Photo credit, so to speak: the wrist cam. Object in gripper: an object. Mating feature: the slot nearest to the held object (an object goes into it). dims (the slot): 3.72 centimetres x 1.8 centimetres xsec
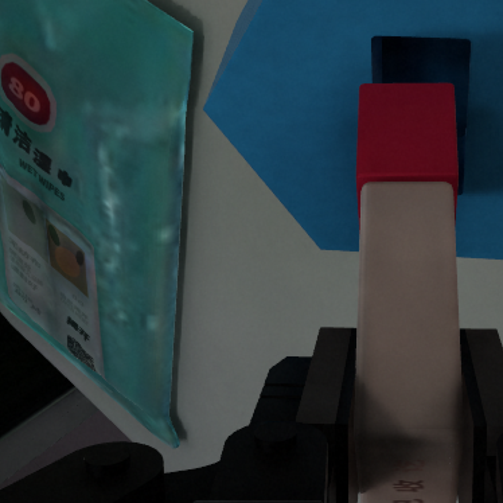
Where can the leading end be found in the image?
(406, 148)
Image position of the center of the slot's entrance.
(419, 120)
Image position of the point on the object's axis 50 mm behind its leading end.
(407, 393)
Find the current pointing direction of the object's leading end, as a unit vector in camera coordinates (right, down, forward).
[0.02, -0.79, 0.62]
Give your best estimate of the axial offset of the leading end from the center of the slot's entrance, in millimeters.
6.9 mm
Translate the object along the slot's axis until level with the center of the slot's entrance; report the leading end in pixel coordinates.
(409, 126)
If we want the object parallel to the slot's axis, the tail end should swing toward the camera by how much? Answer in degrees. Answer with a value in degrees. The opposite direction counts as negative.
11
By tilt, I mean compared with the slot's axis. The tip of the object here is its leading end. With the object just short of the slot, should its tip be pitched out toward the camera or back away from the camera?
Back away from the camera
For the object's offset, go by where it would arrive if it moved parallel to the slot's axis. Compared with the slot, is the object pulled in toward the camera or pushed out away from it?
Pushed out
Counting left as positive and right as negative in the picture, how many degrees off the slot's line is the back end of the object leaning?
-5°
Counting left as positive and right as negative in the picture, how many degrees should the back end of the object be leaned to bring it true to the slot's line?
5°
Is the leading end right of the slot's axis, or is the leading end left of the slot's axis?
Left
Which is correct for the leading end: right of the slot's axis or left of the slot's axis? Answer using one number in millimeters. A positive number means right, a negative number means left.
-1.9
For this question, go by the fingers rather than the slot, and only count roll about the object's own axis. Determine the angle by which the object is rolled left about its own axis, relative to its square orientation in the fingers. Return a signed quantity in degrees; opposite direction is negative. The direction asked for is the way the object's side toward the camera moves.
1
